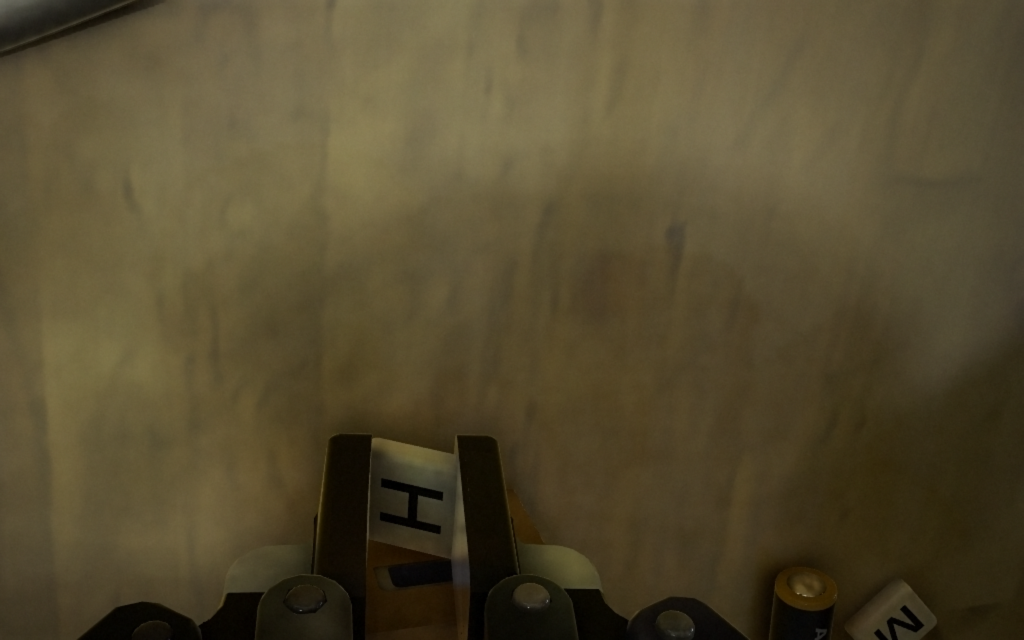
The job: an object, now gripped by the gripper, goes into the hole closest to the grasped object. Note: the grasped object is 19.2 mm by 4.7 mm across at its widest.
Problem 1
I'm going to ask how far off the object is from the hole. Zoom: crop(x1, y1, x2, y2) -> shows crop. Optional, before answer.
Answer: crop(290, 320, 610, 640)
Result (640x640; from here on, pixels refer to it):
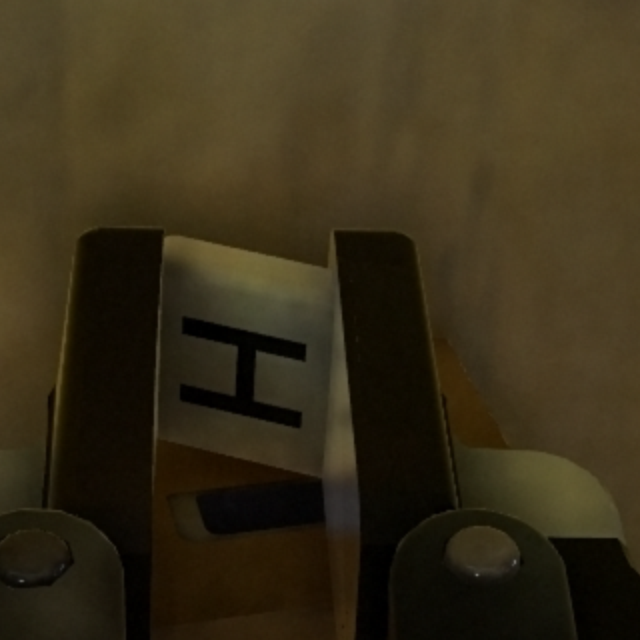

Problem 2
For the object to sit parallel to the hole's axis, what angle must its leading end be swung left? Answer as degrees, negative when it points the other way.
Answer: -0.4

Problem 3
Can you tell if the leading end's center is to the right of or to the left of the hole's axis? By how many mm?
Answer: 6.4 mm left

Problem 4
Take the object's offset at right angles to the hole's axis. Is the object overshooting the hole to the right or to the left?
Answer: left

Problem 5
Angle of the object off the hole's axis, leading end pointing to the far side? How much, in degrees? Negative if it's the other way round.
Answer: 3.6

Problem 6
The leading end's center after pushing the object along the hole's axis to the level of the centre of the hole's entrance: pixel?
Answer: (242, 499)

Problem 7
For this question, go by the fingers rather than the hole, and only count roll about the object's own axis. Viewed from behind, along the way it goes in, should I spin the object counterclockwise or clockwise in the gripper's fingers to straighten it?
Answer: counterclockwise

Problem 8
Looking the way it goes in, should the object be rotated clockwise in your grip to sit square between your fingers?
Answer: No

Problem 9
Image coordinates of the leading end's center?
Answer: (244, 447)

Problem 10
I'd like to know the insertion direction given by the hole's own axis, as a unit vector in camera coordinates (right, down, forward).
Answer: [-0.08, 0.93, 0.37]

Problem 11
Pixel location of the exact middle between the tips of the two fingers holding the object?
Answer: (242, 316)

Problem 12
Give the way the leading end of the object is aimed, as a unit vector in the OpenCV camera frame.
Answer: [-0.09, 0.90, 0.43]

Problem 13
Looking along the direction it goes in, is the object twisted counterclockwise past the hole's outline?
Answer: No.

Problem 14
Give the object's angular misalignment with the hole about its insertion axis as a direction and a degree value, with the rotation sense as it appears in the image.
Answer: clockwise 31.9 deg

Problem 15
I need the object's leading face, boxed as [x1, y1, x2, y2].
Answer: [134, 408, 354, 488]

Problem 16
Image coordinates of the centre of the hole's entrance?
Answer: (313, 502)

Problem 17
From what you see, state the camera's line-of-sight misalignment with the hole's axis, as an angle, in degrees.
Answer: 54.3
